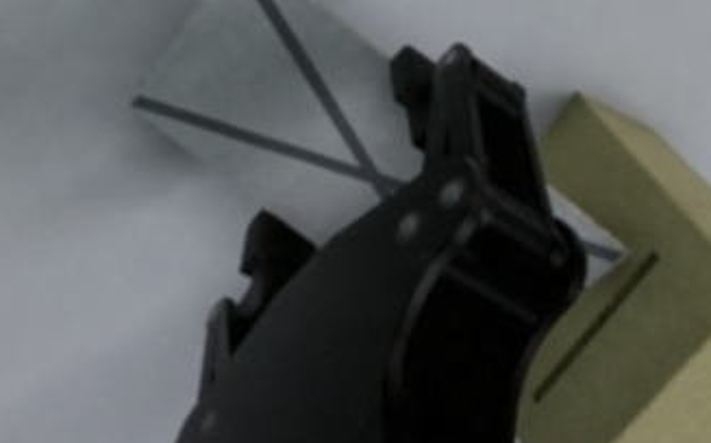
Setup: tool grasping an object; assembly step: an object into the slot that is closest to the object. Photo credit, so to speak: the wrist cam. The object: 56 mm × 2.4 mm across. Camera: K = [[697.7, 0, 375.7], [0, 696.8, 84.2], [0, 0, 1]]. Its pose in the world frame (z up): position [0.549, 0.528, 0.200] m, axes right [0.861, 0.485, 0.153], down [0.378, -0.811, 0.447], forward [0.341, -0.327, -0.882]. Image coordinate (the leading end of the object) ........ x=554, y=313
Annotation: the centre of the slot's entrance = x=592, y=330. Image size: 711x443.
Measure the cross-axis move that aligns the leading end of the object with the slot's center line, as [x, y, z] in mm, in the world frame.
[0.0, 1.8, 4.6]

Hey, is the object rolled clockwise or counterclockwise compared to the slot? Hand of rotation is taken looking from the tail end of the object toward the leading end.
Clockwise

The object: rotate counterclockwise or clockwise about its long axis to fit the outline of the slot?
Counterclockwise

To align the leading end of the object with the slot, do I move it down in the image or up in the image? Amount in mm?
Down, 1.0 mm

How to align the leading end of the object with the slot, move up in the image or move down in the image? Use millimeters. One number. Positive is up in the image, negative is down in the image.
-1.0

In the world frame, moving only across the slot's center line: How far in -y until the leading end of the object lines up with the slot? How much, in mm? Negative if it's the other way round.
-1.8

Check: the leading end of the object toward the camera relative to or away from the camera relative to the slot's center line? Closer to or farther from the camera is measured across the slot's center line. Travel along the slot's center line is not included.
Away

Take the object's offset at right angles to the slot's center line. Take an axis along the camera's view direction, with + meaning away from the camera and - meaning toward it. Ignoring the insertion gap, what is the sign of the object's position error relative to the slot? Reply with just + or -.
+

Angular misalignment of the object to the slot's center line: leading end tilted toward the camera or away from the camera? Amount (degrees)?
Toward, 9°

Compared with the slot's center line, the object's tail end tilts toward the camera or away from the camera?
Away

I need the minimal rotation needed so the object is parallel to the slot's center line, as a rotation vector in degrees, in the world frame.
[0, 17, 9]

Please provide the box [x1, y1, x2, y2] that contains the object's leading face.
[486, 247, 631, 372]

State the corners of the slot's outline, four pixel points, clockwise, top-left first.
x=653, y=249, x=660, y=258, x=536, y=405, x=531, y=394

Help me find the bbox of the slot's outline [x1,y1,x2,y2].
[531, 249, 660, 405]

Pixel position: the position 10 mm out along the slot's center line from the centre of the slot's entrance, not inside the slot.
x=564, y=320

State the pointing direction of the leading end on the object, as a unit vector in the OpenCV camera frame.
[0.78, 0.61, 0.12]

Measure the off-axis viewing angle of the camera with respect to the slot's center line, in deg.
48°

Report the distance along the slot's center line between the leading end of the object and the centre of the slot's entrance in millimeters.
9.8 mm

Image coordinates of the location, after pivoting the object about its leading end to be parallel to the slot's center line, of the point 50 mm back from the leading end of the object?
x=400, y=260

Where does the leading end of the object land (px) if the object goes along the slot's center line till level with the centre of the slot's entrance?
x=581, y=322
